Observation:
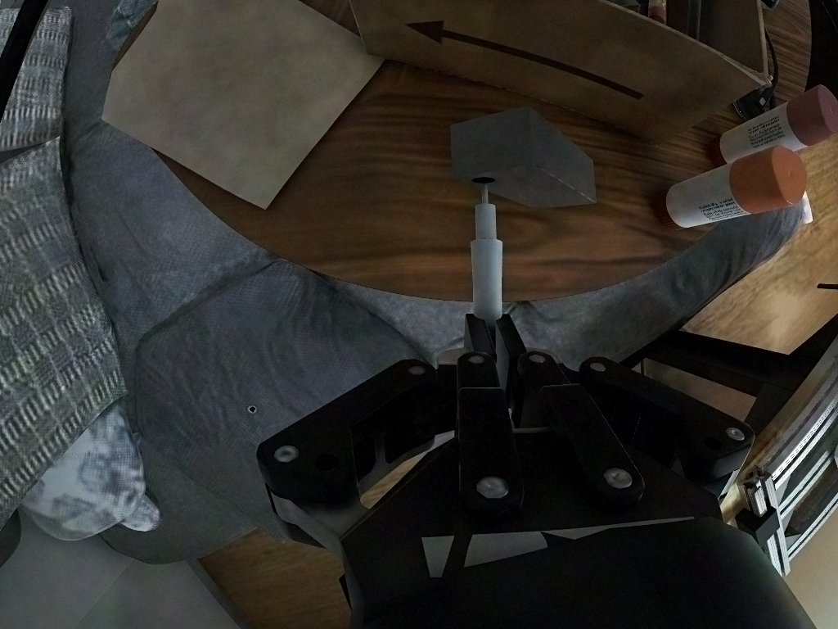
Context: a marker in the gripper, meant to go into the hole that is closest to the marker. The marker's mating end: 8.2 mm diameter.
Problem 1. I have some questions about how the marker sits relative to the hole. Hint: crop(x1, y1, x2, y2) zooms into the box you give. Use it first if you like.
crop(430, 160, 530, 260)
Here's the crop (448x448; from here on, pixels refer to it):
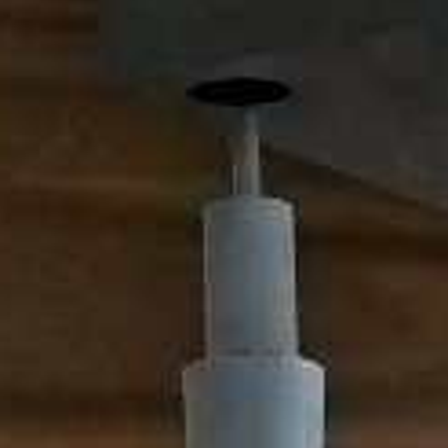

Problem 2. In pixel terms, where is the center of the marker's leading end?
(244, 107)

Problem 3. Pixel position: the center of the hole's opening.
(239, 92)

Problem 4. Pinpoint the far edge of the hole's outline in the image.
(239, 105)

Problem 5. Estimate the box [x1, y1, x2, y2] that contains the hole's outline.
[186, 78, 291, 105]

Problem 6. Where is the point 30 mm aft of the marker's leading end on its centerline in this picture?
(253, 421)

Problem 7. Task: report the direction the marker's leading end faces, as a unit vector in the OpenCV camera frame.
[0.00, -1.00, 0.05]

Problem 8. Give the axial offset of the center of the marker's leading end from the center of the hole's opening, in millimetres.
1 mm

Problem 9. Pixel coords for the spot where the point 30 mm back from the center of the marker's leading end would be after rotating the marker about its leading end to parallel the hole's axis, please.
(253, 426)

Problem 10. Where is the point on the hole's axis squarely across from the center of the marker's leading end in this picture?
(239, 103)

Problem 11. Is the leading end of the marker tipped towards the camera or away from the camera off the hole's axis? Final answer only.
away

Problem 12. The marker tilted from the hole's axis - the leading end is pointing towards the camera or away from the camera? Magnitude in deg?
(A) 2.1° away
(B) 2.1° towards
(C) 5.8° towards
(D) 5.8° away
D

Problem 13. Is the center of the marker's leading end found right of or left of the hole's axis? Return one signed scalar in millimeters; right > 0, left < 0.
0

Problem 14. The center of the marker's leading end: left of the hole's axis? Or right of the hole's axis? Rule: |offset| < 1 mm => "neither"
neither
